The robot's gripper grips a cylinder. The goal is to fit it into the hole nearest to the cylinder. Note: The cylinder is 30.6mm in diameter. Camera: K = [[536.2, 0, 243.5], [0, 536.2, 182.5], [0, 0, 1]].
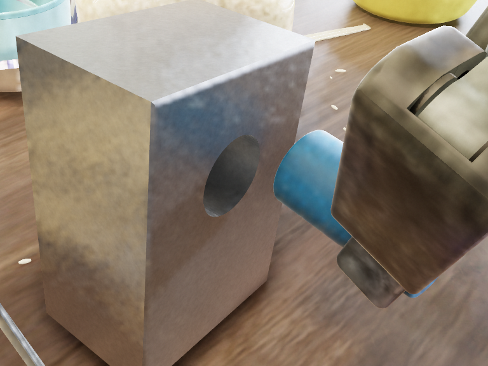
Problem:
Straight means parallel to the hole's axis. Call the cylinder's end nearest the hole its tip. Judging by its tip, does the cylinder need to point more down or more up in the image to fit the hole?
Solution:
down

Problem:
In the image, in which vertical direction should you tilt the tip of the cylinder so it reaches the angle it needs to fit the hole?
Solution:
Down

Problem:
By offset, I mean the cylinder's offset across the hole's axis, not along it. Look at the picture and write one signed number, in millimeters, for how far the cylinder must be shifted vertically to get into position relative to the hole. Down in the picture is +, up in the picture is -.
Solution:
+14.6 mm

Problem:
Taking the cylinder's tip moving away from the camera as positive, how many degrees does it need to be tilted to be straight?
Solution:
-5°

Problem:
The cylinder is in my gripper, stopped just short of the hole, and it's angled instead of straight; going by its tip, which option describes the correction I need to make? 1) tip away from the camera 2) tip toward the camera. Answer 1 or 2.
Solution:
2

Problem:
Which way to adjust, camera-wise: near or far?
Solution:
Near.

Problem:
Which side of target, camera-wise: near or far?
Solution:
Far.

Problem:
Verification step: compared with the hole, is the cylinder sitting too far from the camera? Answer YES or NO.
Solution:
YES
